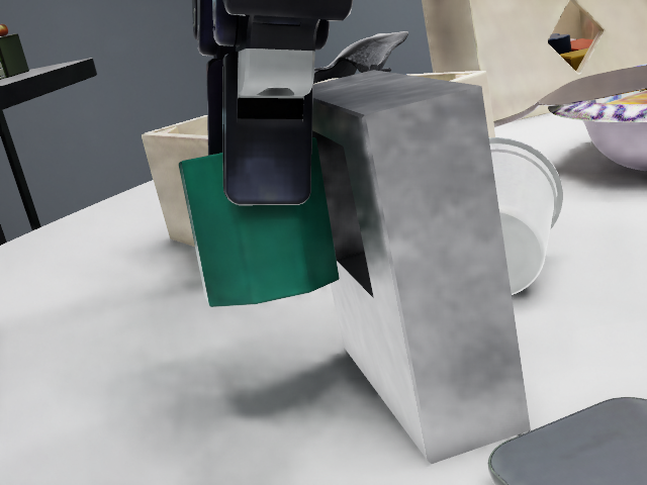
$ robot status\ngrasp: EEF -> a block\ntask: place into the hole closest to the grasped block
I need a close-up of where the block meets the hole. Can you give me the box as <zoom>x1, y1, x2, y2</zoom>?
<zoom>150, 70, 430, 350</zoom>
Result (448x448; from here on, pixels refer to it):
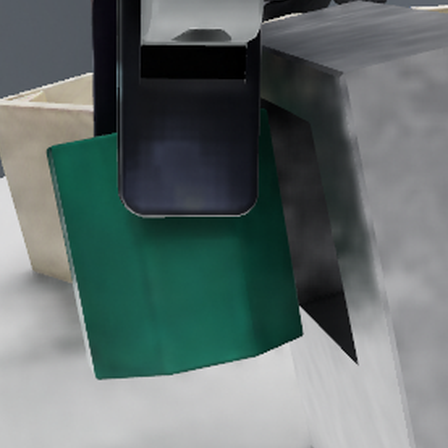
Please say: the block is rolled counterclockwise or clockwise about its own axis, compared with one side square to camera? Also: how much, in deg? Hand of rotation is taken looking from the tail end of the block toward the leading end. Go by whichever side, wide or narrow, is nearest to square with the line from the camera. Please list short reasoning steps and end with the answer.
Across its leading end, its midline runs from (258, 110) to (294, 331)
Square to the camera, that would run from (256, 110) to (296, 332)
So it's rolled about 4° clockwise
Answer: clockwise, 4°
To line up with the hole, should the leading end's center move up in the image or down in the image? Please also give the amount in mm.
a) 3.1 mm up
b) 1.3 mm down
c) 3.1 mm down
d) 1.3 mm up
b
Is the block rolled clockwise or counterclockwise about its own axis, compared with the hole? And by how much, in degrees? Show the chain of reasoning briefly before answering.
Across its leading end, its midline runs from (258, 110) to (294, 331)
Matched to the hole, that would run from (263, 110) to (289, 327)
So it's rolled about 11° counterclockwise
Answer: counterclockwise, 11°
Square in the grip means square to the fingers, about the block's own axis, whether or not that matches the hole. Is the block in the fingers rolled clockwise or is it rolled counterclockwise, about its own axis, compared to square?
counterclockwise
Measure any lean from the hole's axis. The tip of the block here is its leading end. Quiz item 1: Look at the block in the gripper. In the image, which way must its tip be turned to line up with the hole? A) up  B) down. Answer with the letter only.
A
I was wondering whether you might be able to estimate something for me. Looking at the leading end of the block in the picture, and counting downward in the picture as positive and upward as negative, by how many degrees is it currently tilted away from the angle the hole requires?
+5°
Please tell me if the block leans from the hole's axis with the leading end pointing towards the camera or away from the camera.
away
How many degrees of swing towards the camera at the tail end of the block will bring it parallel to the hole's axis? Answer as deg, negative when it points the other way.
-2
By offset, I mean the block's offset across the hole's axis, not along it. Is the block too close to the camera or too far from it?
Too far
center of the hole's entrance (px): (302, 222)
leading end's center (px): (276, 221)
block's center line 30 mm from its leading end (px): (110, 251)
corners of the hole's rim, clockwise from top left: (252, 93), (310, 121), (359, 366), (297, 303)
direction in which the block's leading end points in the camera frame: [0.96, -0.18, 0.21]
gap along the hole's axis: 2.6 mm
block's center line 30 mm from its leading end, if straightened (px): (113, 266)
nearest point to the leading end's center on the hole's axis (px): (288, 226)
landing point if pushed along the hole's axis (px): (290, 218)
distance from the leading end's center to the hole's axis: 9.1 mm
